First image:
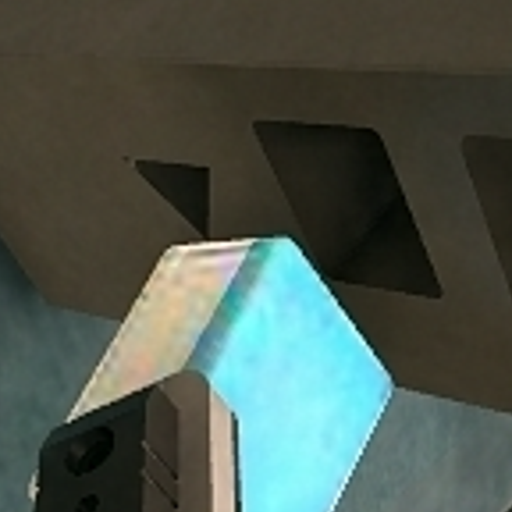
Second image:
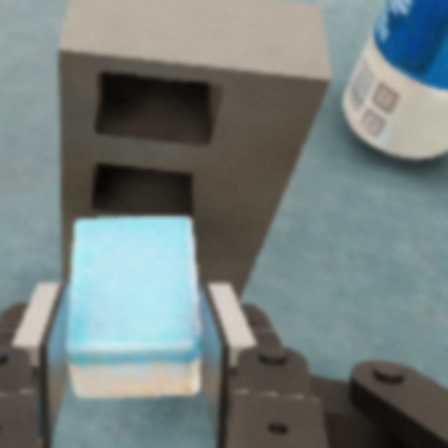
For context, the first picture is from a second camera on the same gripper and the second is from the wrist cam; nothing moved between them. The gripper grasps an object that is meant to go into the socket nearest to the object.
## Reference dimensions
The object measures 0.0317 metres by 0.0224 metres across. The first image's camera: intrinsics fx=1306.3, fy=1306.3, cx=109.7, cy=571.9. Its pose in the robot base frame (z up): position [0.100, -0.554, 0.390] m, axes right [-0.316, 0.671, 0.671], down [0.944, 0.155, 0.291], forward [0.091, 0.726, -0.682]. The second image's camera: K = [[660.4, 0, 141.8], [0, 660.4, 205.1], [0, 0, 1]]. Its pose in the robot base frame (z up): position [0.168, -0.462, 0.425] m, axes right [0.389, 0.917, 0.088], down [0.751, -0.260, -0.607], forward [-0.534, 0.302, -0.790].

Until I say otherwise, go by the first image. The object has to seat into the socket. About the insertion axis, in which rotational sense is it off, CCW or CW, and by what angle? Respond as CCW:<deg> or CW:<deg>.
CCW:7
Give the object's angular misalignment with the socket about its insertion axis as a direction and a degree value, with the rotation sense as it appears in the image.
anticlockwise 7 deg
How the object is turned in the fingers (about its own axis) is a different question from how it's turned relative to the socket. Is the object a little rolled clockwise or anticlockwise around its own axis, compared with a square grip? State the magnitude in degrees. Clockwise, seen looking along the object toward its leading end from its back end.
Anticlockwise, 3 degrees
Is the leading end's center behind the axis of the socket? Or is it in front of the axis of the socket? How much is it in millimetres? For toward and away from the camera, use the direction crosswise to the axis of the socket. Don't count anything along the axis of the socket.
In front, 4.3 mm
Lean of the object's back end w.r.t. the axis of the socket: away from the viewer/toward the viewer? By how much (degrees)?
Toward, 3 degrees
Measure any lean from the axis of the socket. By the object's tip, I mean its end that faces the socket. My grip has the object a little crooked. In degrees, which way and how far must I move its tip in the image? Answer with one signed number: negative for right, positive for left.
-8°
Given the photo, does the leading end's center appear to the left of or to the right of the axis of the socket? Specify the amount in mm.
Right, 1.5 mm
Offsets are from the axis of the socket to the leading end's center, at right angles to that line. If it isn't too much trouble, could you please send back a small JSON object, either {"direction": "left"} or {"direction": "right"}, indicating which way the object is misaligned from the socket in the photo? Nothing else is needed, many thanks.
{"direction": "right"}
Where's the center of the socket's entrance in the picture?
(348,211)
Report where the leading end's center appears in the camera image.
(285,312)
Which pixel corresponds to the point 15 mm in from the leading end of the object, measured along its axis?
(238,398)
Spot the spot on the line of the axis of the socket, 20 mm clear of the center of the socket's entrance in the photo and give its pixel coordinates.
(273,310)
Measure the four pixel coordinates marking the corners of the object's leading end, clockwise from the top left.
(167,240), (291,229), (401,383), (279,380)
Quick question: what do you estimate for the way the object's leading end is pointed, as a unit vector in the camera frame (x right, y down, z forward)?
[0.46, -0.84, 0.28]
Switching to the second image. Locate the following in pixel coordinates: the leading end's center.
(134,241)
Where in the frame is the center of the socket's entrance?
(144,192)
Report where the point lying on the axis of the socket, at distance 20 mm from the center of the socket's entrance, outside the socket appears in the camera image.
(140,246)
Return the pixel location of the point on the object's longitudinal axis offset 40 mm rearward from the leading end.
(135,366)
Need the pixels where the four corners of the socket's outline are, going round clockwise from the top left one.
(93,162), (202,174), (191,220), (91,210)
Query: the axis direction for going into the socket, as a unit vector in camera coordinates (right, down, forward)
[0.06, -0.79, 0.61]
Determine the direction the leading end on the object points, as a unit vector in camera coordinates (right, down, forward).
[-0.01, -0.71, 0.71]
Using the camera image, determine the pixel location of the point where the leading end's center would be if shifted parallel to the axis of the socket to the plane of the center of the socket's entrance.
(139,183)
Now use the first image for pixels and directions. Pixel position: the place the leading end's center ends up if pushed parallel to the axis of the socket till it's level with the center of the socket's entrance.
(367,204)
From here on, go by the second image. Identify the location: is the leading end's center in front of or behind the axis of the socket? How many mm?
In front, 4.2 mm
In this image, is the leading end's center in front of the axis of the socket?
Yes
